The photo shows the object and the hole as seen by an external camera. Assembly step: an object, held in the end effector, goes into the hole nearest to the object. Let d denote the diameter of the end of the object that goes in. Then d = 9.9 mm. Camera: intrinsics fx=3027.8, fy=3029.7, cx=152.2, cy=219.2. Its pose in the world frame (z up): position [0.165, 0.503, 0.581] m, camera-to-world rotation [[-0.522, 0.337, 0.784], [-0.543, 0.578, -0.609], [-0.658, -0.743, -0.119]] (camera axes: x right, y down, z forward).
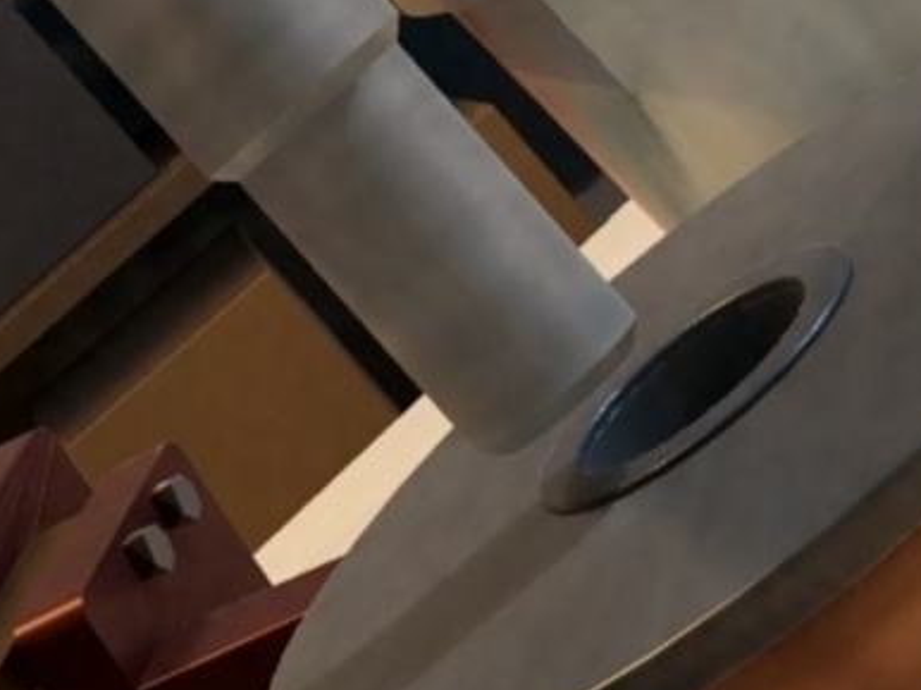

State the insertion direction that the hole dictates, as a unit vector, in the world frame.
[0.00, 0.00, -1.00]
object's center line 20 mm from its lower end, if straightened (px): [292, 81]
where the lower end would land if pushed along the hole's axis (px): [617, 453]
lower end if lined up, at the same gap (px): [641, 319]
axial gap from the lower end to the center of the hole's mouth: 3.5 mm
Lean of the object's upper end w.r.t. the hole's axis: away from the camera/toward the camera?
away
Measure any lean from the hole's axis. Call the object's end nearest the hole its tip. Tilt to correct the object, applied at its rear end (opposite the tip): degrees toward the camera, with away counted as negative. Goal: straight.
7°
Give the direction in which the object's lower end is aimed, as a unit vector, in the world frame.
[-0.10, 0.08, -0.99]
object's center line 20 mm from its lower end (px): [288, 80]
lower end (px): [569, 399]
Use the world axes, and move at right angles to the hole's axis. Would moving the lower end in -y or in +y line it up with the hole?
-y
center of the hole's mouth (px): [688, 373]
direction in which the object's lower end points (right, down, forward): [0.66, 0.75, -0.01]
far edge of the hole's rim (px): [662, 347]
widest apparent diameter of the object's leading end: 211 px
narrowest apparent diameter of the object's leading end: 27 px
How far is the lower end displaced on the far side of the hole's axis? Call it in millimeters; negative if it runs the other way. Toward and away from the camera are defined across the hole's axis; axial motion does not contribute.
-2.7
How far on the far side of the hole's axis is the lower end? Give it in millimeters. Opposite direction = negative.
-2.7
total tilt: 7 degrees
